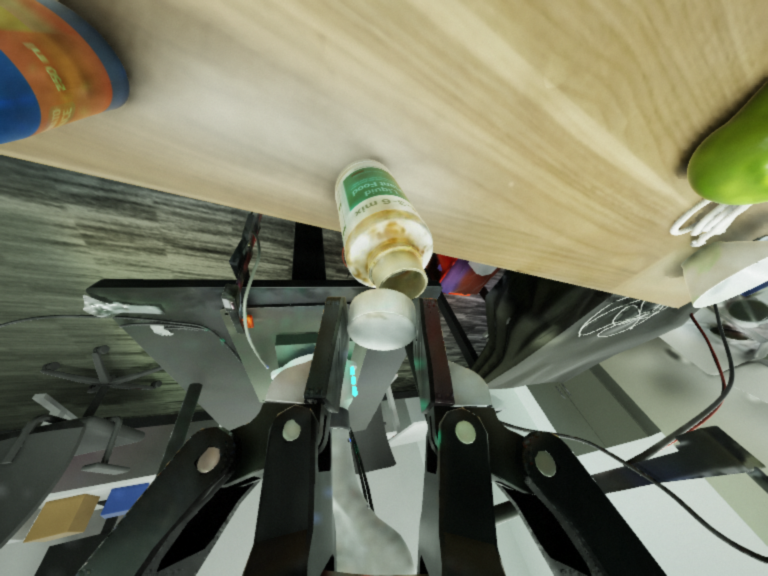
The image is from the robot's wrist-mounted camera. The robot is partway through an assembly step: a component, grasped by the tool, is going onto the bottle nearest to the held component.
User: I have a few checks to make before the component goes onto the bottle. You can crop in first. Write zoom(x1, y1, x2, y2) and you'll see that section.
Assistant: zoom(300, 230, 450, 380)
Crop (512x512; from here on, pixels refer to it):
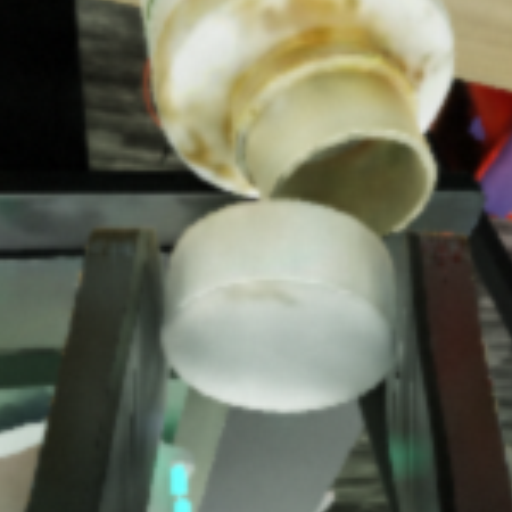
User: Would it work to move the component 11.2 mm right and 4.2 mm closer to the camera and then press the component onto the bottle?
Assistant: Not yet. Tilt the component's back end 14° right and 5° farther from the camera, pivoting on its leading end. Then make that move, and slide it straight on.
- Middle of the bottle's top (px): (352, 197)
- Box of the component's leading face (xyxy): [170, 196, 393, 338]
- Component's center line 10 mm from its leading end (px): (278, 344)
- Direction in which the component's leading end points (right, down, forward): [0.03, -0.71, 0.70]
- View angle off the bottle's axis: 50°
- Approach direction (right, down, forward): [-0.23, -0.71, 0.67]
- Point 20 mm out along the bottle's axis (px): (408, 334)
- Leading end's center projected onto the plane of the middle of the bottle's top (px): (273, 247)
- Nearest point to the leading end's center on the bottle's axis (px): (363, 224)
